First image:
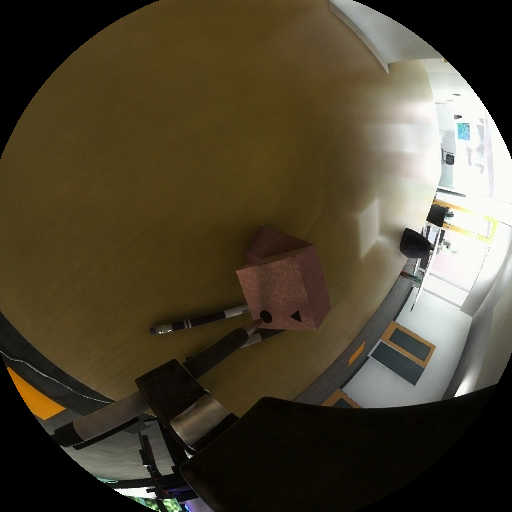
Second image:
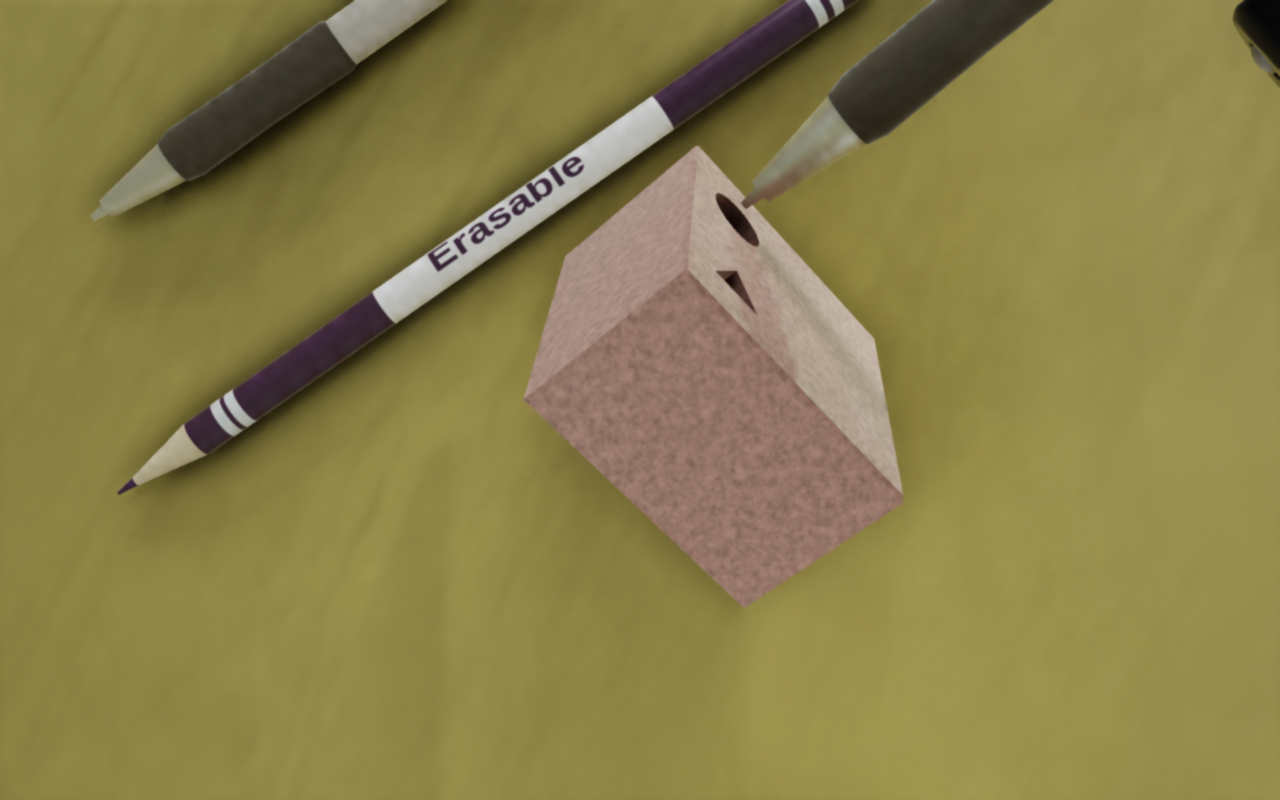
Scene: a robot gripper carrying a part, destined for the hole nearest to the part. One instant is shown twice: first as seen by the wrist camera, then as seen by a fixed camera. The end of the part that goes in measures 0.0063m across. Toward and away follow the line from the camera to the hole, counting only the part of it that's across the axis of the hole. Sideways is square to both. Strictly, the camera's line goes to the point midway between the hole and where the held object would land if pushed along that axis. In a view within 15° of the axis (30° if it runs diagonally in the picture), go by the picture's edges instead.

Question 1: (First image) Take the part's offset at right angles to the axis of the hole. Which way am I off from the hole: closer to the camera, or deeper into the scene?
Deeper into the scene.
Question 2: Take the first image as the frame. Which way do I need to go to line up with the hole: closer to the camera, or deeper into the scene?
Closer to the camera.
